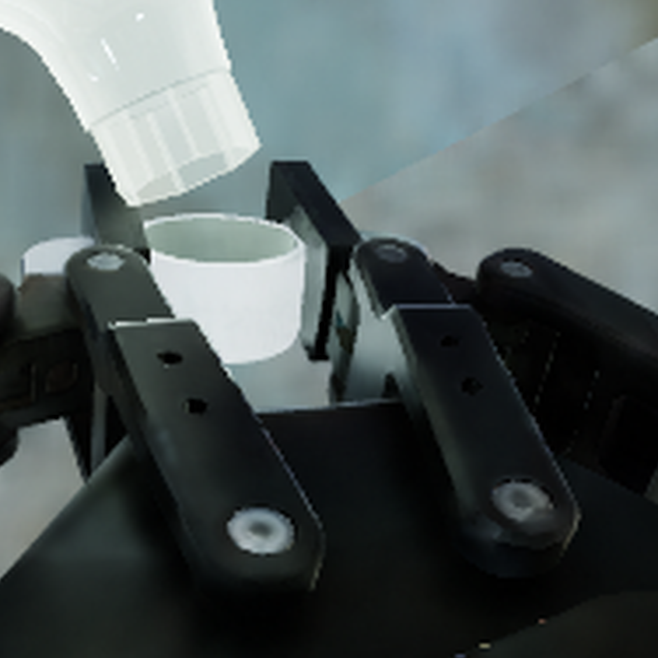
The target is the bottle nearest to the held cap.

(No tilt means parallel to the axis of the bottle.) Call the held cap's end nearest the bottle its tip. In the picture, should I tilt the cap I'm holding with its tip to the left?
Yes
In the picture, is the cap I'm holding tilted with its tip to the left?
No
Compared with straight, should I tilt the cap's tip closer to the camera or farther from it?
Farther from the camera.
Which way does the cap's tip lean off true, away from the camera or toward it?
Toward
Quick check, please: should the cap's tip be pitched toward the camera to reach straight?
No
